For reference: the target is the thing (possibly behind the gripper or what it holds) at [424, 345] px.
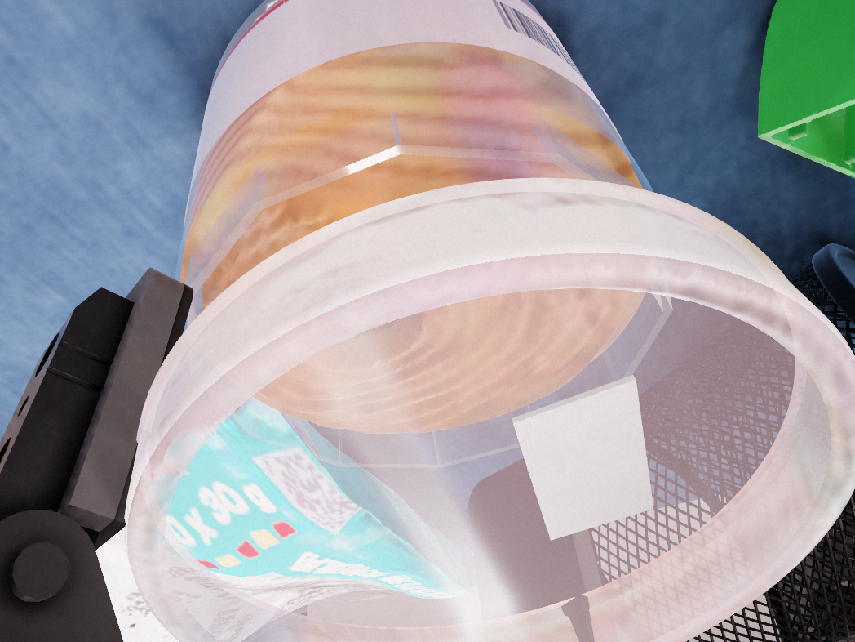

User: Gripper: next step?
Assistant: Tilt the gripped object's back end 4.0° to the left and 7.1° away from the viewer, pivoting on its leading end. Move the gripped object 3 mm to the left and 4 mm away from the viewer. Then slide it straight on.
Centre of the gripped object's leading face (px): (471, 466)
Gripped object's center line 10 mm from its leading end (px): (492, 536)
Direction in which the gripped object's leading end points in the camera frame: [-0.08, -0.57, 0.82]
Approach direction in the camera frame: [-0.04, -0.68, 0.74]
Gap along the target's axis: 24 mm
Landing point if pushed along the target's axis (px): (442, 325)
